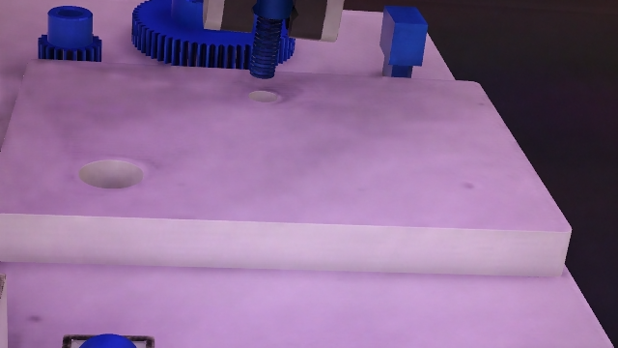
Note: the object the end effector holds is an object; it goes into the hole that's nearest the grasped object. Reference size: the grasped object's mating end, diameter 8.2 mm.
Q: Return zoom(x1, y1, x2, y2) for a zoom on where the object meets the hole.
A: zoom(190, 0, 350, 160)
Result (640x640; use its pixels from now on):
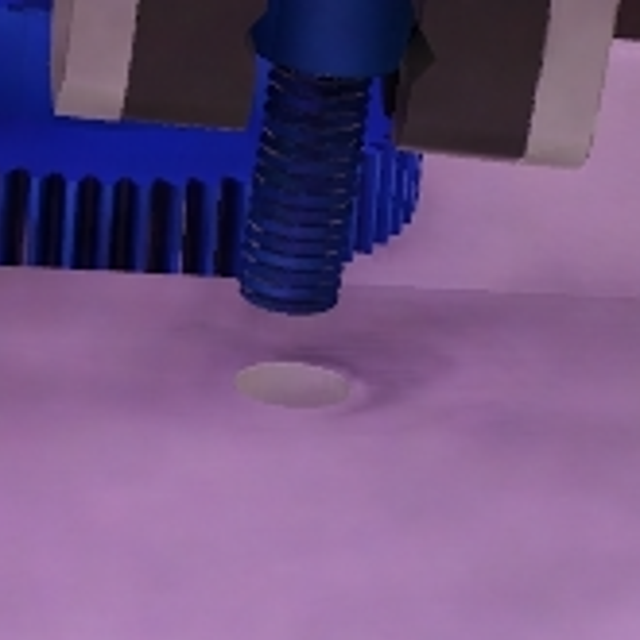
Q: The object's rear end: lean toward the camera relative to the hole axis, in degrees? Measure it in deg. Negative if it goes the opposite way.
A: +0.8
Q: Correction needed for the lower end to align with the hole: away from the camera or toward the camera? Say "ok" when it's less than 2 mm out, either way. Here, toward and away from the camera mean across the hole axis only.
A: toward
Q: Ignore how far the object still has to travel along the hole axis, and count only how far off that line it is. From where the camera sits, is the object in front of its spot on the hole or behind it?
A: behind
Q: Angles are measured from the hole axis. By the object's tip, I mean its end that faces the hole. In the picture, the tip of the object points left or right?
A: left
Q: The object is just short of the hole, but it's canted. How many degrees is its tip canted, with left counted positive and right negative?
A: +3.2°
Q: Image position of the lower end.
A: (286, 294)
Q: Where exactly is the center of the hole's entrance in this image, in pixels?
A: (293, 383)
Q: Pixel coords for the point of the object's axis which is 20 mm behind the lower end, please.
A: (321, 55)
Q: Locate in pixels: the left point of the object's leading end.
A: (234, 287)
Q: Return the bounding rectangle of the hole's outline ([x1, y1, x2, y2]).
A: [236, 362, 350, 406]
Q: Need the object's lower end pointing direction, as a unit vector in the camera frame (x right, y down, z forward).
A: [-0.15, 0.88, 0.44]
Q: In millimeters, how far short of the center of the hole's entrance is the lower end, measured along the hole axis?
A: 6 mm
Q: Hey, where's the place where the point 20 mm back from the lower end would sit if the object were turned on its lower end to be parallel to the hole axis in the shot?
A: (307, 52)
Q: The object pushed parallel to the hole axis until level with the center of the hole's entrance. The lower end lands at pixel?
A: (280, 366)
